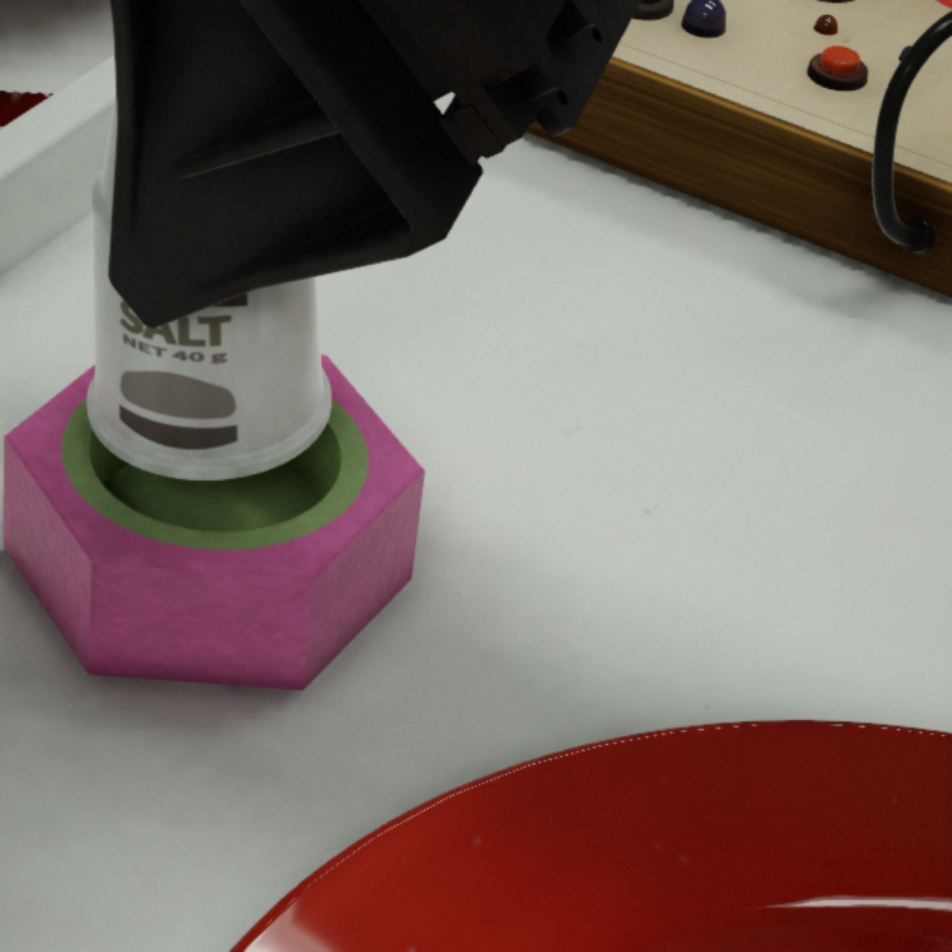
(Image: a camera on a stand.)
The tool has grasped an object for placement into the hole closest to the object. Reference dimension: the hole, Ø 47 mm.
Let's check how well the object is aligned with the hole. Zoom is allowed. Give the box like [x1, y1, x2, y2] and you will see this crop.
[0, 240, 520, 760]
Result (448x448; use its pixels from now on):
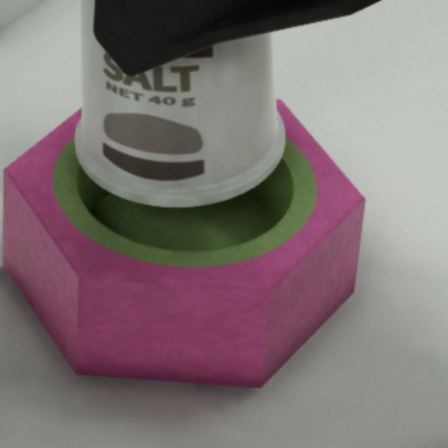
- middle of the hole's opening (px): [185, 182]
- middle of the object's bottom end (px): [180, 143]
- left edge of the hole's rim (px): [76, 174]
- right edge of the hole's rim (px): [293, 189]
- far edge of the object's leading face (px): [184, 81]
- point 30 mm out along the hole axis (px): [193, 69]
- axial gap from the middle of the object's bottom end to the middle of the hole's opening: 4 mm
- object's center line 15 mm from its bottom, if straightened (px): [184, 87]
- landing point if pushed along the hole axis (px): [179, 157]

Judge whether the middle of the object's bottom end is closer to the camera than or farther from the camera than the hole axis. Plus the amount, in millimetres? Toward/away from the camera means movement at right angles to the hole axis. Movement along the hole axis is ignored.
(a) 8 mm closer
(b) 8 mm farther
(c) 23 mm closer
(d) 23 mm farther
b

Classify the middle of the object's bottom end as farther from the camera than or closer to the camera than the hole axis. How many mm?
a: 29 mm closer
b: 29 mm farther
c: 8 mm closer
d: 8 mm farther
d

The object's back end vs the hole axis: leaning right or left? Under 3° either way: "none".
left
